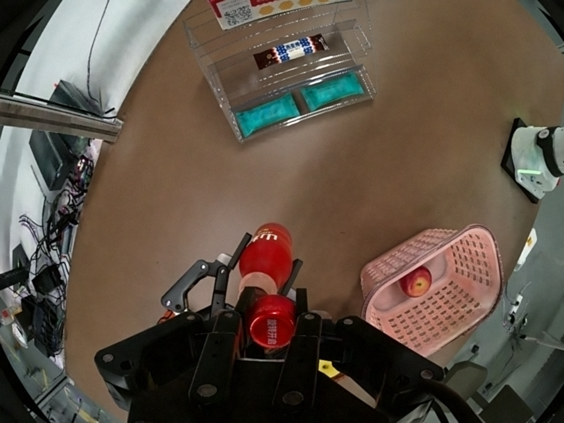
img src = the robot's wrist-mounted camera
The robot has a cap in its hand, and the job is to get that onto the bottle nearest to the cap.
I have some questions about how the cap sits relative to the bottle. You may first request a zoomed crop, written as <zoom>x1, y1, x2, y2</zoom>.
<zoom>210, 240, 350, 380</zoom>
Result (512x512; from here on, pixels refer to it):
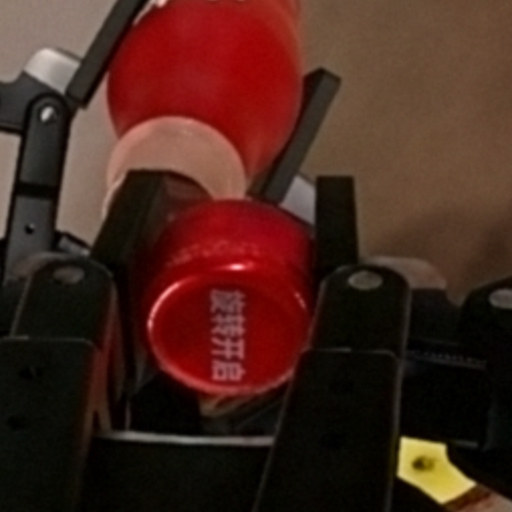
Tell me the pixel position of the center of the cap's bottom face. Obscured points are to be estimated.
[235, 267]
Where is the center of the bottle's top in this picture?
[163, 221]
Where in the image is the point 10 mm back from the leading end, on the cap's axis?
[231, 301]
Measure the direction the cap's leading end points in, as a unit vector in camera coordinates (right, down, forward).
[0.03, -0.18, 0.98]
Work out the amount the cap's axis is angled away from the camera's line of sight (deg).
34°
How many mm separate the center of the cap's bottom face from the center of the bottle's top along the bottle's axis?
18 mm
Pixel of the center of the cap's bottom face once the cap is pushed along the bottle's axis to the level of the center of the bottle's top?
[243, 219]
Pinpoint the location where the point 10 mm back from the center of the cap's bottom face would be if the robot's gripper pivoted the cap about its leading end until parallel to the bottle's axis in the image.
[230, 298]
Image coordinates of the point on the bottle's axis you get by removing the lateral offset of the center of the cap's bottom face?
[146, 269]
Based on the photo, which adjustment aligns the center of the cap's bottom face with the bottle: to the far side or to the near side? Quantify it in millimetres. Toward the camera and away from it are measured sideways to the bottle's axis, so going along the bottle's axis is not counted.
far side, 5 mm
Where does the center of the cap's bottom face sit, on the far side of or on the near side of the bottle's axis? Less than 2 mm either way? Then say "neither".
near side
